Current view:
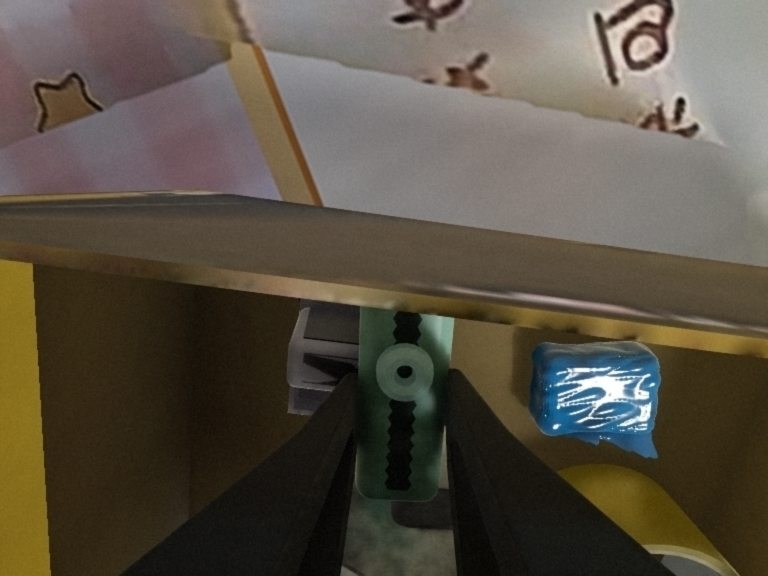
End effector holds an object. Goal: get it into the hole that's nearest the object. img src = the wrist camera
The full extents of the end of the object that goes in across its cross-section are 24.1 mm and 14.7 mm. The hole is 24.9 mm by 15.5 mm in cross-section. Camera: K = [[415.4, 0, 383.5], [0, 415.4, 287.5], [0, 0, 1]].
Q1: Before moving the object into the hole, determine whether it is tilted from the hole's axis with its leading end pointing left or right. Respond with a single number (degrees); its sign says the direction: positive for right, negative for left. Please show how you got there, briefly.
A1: Leading end at [396, 490]
50 mm back along its center line: [406, 326]
If it were straight, that would be at [404, 329]
The difference has a component of 0.8 px right
At about 3.73 px/mm, that's 0.8 / 3.73 = 0.2 mm
Its tail end leans asin(0.2 / 50) = 0° that way
Answer: 0

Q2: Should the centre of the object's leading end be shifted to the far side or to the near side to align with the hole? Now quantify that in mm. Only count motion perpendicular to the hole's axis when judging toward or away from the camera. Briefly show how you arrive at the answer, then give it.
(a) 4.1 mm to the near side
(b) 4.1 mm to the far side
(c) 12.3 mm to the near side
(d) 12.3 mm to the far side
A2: Leading end at [396, 490], hole at [435, 507]
Gap along the axis ≈ 0.6 mm
Pushed straight in, it lands at [396, 492]
Its miss has a component of 10.4 px to the far side
Scale that way ≈ 2.54 px/mm
Offset = 10.4 / 2.54 = 4.1 mm
Answer: a

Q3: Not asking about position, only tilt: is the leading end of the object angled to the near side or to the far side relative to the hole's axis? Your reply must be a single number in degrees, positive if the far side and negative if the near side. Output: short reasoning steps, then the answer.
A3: Leading end at [396, 490]
50 mm back along its center line: [406, 326]
If it were straight, that would be at [404, 329]
The difference has a component of 3.9 px to the far side
At about 1.26 px/mm, that's 3.9 / 1.26 = 3.1 mm
Its tail end leans asin(3.1 / 50) = 4° that way, so its leading end points to the near side
Answer: -4

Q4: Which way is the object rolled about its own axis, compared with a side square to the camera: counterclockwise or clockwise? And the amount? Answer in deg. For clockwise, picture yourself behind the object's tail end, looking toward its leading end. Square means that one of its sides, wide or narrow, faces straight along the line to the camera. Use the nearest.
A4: counterclockwise, 3 deg

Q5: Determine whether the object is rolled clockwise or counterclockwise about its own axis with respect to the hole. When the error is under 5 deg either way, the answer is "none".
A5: none

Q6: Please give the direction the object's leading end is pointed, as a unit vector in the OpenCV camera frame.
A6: [-0.05, 0.98, 0.19]

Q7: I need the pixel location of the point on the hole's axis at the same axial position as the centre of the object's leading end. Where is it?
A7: [435, 505]

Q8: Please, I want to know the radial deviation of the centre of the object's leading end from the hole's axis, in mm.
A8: 12.2 mm
